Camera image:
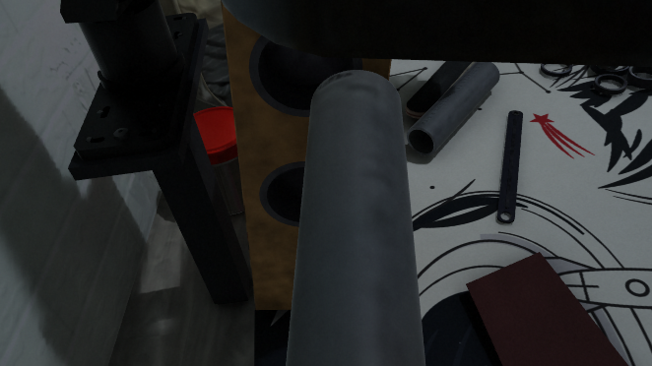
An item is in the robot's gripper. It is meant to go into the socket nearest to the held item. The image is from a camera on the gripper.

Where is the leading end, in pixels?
(355, 107)
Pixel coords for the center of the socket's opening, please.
(306, 70)
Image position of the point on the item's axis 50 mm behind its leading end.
(355, 241)
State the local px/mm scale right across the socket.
3.1
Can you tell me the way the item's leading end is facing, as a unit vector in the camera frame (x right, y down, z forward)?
[0.04, -0.73, 0.68]
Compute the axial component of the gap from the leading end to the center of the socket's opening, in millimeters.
21.8 mm
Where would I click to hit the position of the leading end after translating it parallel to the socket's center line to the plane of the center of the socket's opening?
(350, 68)
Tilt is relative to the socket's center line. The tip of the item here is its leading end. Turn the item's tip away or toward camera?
away
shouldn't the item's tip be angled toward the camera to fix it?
no
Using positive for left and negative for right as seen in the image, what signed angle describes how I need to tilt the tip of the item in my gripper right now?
4.3°
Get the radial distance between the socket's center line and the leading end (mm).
14.4 mm
